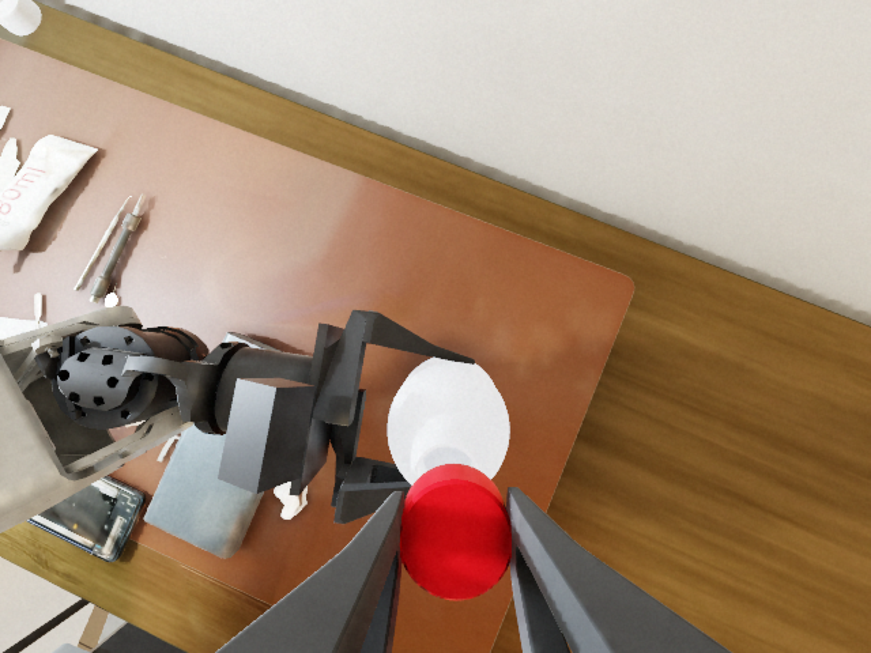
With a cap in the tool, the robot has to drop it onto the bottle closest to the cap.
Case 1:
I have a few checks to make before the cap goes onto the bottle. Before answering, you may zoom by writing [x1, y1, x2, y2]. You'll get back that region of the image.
[370, 360, 590, 580]
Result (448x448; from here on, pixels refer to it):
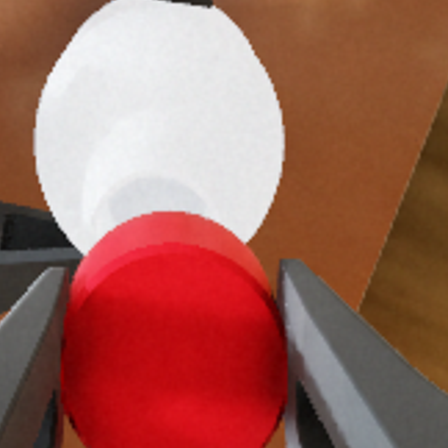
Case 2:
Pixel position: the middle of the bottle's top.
[155, 238]
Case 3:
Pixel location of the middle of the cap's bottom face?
[170, 317]
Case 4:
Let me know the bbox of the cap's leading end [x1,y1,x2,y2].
[66, 209, 275, 428]
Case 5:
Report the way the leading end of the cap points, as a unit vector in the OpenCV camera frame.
[0.02, 0.09, 1.00]
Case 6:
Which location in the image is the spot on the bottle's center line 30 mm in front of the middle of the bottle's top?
[153, 310]
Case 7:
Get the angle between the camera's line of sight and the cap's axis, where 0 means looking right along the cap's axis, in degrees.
22°
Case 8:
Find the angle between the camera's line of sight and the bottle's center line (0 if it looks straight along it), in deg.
18°
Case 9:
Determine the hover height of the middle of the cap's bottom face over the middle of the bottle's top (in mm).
24 mm
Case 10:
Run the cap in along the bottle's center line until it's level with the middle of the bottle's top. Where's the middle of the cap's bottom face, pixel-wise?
[169, 257]
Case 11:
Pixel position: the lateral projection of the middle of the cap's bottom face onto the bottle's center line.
[154, 293]
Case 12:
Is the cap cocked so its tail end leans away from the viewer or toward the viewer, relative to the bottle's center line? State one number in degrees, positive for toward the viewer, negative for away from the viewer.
+1
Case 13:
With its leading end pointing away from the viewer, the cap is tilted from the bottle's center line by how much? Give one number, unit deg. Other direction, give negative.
+1
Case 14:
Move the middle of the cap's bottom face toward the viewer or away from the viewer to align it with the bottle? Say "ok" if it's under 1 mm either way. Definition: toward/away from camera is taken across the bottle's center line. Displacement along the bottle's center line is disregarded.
Toward
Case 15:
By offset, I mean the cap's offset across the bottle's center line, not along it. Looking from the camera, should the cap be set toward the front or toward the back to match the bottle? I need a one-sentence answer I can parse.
It should be set toward the front.
